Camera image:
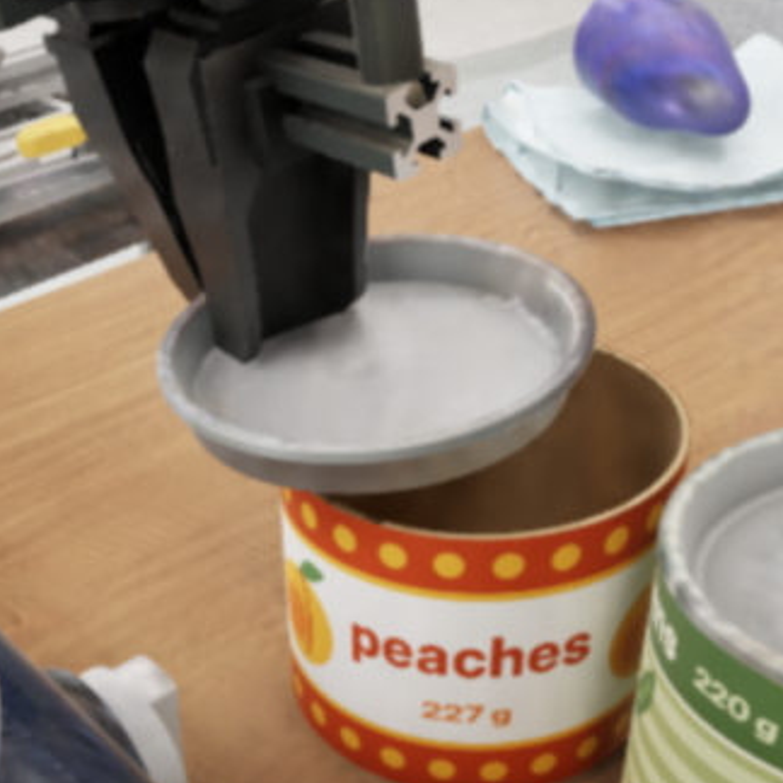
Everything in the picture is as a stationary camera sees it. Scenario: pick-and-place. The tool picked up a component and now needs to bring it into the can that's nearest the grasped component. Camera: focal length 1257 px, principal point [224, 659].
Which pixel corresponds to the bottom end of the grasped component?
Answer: [374, 382]

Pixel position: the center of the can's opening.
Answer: [478, 422]

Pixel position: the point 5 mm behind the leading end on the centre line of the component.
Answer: [372, 354]

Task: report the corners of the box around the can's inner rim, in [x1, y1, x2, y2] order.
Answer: [284, 333, 682, 536]

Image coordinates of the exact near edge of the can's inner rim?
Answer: [483, 537]

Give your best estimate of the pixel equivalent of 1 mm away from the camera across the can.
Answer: 3.2

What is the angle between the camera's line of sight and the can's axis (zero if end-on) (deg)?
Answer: 59

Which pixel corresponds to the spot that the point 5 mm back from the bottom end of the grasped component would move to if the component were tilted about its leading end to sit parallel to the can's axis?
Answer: [374, 353]

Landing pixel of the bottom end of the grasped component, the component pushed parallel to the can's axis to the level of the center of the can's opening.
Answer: [375, 433]

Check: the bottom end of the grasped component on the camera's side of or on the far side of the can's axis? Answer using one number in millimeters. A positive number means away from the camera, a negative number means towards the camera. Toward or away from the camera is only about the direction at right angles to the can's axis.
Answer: -2.9

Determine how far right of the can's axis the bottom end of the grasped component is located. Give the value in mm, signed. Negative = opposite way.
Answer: -16.5

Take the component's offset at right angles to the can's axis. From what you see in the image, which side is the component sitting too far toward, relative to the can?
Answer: The left

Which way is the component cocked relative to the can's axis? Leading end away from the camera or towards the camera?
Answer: away

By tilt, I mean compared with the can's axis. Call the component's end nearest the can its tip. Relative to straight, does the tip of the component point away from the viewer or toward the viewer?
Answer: away

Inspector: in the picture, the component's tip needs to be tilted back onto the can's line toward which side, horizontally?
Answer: Left

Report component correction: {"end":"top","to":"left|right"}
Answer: {"end":"top","to":"right"}
